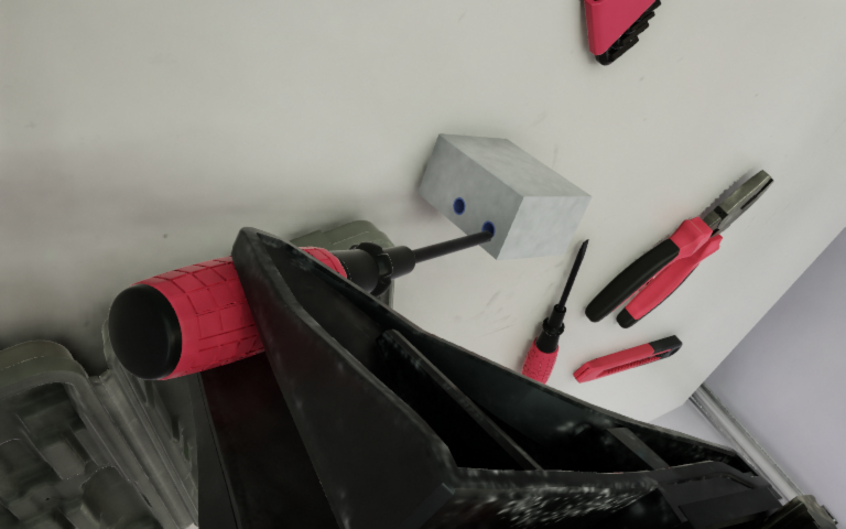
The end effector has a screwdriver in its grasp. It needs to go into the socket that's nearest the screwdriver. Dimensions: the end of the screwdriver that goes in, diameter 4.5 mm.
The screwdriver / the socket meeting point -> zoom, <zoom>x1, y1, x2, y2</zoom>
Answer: <zoom>430, 170, 560, 300</zoom>
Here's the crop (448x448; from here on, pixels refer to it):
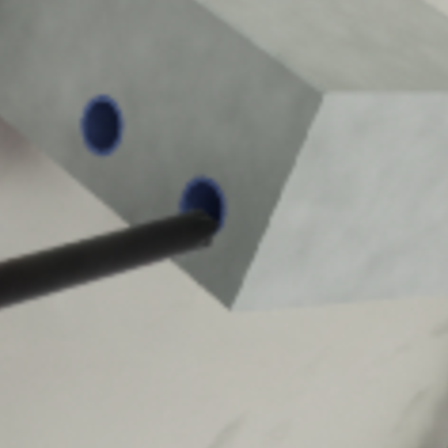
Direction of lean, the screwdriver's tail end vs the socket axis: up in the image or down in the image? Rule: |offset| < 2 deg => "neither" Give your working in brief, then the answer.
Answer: Leading end at (214, 225)
30 mm back along its center line: (94, 258)
If it were straight, that would be at (14, 235)
The difference has a component of 26.1 px down in the image
At about 9.76 px/mm, that's 26.1 / 9.76 = 2.7 mm
Its tail end leans asin(2.7 / 30) = 5° that way, so its leading end points up in the image
Answer: down
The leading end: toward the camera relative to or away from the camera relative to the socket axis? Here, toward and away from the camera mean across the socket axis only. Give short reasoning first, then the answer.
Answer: Leading end at (214, 225), socket at (202, 208)
Gap along the axis ≈ 4.2 mm
Pushed straight in, it lands at (239, 223)
Its miss has a component of 36.2 px toward the camera
Scale that way ≈ 6.43 px/mm
Offset = 36.2 / 6.43 = 5.6 mm
Answer: toward
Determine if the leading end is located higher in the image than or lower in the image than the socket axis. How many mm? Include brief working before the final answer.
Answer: Leading end at (214, 225), socket at (202, 208)
Gap along the axis ≈ 4.2 mm
Pushed straight in, it lands at (239, 223)
Its miss has a component of 17.5 px down in the image
Scale that way ≈ 8.79 px/mm
Offset = 17.5 / 8.79 = 2.0 mm
Answer: 2.0 mm lower
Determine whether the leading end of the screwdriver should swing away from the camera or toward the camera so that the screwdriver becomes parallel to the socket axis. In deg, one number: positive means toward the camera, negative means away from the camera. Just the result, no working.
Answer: 19
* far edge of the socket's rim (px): (183, 209)
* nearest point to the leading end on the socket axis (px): (177, 209)
